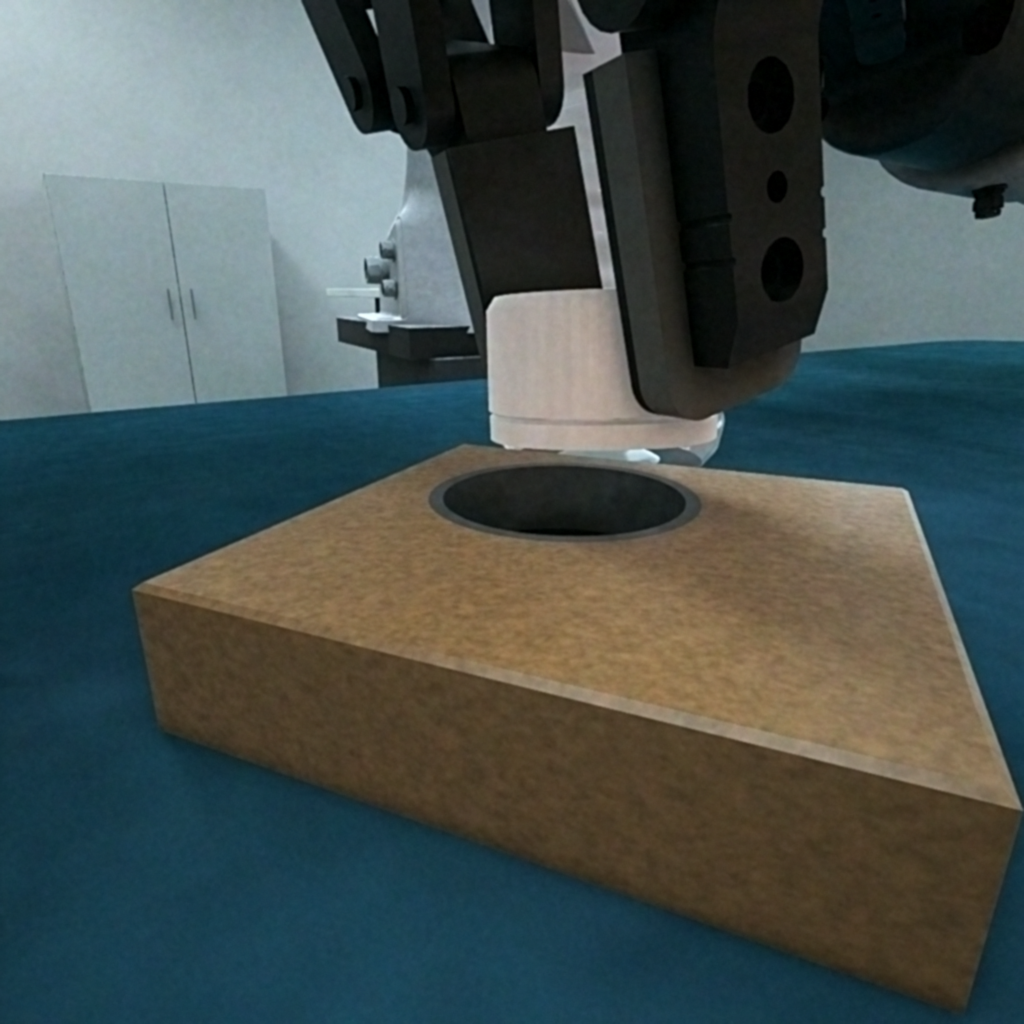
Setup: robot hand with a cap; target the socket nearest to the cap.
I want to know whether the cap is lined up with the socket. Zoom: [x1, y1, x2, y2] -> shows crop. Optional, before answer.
[330, 180, 860, 710]
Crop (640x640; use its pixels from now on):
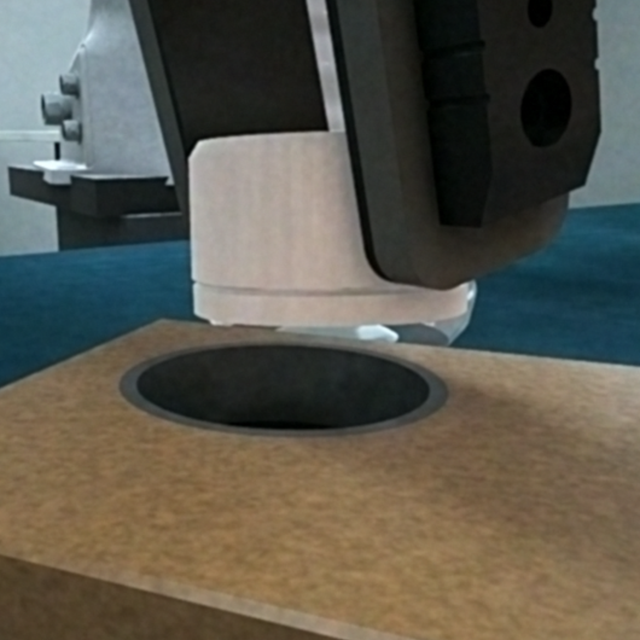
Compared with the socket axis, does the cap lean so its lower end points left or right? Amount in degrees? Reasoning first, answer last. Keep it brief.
Lower end at (327, 312)
20 mm back along its center line: (328, 140)
If it were straight, that would be at (334, 140)
The difference has a component of 5.7 px left
At about 8.76 px/mm, that's 5.7 / 8.76 = 0.7 mm
Its rear end leans asin(0.7 / 20) = 2° that way, so its lower end points right
=> 2 degrees right
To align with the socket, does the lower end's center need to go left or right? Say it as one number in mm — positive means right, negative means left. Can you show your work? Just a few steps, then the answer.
Lower end at (327, 312), socket at (281, 380)
Gap along the axis ≈ 9.9 mm
Pushed straight in, it lands at (324, 389)
Its miss has a component of 43.6 px right
Scale that way ≈ 7.85 px/mm
Offset = 43.6 / 7.85 = 5.6 mm
=> -5.6
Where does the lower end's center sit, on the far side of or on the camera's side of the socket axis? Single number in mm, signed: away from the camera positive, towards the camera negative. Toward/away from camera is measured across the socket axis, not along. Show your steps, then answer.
Lower end at (327, 312), socket at (281, 380)
Gap along the axis ≈ 9.9 mm
Pushed straight in, it lands at (324, 389)
Its miss has a component of 7.4 px towards the camera
Scale that way ≈ 2.32 px/mm
Offset = 7.4 / 2.32 = 3.2 mm
=> -3.2
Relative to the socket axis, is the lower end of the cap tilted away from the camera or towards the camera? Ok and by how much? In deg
3 degrees towards
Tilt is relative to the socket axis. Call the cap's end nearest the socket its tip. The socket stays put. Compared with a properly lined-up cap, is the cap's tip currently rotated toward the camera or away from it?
The tip is rotated 3° toward the camera.
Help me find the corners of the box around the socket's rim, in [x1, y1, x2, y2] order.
[136, 344, 430, 430]
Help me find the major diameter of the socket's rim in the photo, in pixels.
294
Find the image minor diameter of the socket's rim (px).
85
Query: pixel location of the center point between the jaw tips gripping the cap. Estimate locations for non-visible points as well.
(346, 196)
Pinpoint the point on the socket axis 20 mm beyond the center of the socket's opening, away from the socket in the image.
(284, 224)
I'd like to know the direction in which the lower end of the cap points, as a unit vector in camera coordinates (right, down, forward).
[0.03, 0.97, 0.26]
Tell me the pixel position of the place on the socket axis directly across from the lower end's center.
(282, 305)
